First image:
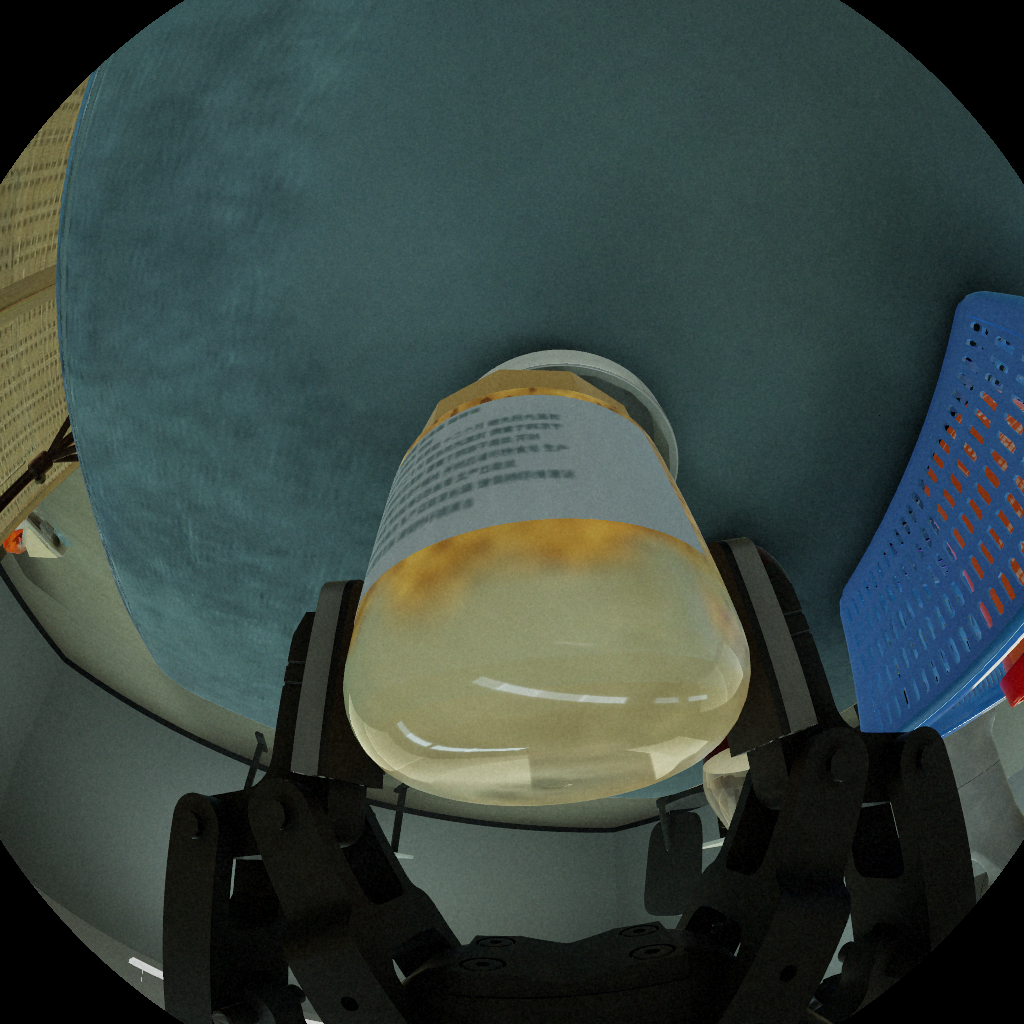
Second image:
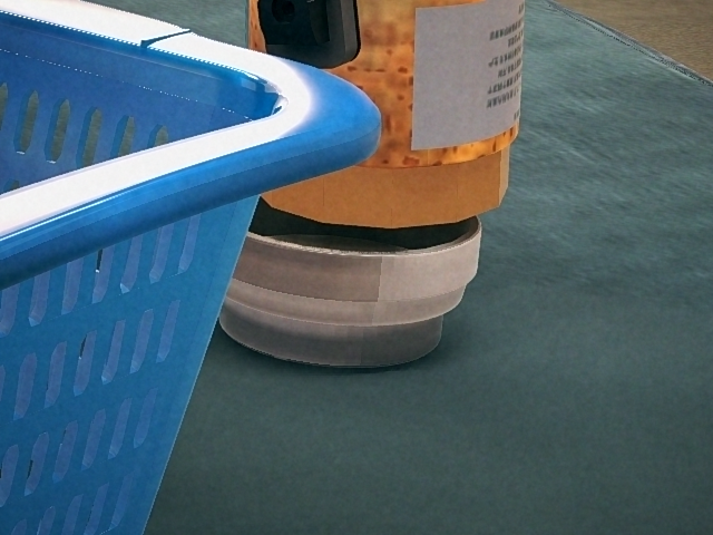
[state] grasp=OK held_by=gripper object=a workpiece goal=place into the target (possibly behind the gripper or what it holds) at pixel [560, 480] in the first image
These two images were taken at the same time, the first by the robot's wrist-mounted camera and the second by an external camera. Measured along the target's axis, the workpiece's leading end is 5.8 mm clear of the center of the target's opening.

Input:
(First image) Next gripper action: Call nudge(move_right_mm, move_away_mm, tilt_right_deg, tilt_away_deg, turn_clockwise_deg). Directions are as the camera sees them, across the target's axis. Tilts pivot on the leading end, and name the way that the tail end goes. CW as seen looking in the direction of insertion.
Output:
nudge(9.0, 5.4, -4, -2, 0)
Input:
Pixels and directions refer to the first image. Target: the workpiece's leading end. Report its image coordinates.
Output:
(528, 477)
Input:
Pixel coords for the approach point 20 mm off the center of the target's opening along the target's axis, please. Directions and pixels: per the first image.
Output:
(565, 526)
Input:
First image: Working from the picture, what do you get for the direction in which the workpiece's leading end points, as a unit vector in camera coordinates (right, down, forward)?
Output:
[-0.03, -0.66, 0.75]
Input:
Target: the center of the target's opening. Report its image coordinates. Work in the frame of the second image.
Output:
(339, 210)
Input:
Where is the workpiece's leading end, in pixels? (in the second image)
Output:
(380, 186)
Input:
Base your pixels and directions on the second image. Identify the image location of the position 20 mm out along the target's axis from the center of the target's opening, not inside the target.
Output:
(347, 132)
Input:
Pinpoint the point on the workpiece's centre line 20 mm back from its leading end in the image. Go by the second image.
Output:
(382, 108)
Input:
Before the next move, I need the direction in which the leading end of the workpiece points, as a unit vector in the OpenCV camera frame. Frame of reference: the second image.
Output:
[-0.02, 0.94, 0.34]
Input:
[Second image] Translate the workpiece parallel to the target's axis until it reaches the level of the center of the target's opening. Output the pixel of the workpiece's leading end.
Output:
(378, 208)
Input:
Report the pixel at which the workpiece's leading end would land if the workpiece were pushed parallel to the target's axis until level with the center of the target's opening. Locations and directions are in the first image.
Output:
(528, 465)
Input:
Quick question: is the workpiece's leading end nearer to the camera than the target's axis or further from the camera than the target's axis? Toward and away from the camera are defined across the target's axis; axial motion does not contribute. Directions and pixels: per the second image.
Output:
Further
